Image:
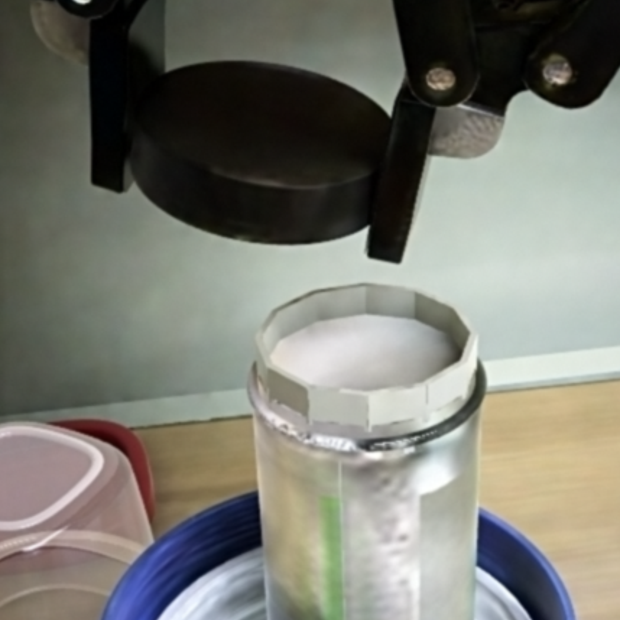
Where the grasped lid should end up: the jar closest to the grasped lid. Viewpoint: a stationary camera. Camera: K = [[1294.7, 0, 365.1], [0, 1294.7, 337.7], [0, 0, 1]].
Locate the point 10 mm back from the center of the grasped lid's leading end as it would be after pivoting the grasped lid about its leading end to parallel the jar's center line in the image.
(258, 125)
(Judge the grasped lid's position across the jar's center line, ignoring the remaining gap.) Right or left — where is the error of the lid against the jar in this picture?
Left
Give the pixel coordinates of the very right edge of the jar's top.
(476, 330)
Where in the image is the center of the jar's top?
(366, 335)
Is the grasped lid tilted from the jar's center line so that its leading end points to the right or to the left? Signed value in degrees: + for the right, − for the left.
-10
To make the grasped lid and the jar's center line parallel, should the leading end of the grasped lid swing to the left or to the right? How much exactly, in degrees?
Right, 10 degrees
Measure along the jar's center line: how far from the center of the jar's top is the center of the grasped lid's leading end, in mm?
31 mm
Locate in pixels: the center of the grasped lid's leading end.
(261, 174)
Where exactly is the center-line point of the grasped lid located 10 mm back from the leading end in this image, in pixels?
(267, 128)
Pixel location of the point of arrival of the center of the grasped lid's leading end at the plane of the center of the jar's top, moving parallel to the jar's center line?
(270, 315)
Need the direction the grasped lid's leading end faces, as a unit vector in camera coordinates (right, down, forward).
[-0.16, 0.80, 0.58]
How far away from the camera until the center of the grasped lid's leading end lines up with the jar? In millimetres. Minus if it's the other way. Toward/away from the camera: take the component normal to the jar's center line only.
-10
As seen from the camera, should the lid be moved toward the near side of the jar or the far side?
near
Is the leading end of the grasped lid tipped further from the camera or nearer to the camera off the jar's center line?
Further
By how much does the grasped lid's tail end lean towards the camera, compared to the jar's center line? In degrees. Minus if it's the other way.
6
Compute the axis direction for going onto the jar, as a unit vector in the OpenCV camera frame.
[0.02, 0.86, 0.50]
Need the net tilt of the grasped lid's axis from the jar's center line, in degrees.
12 degrees
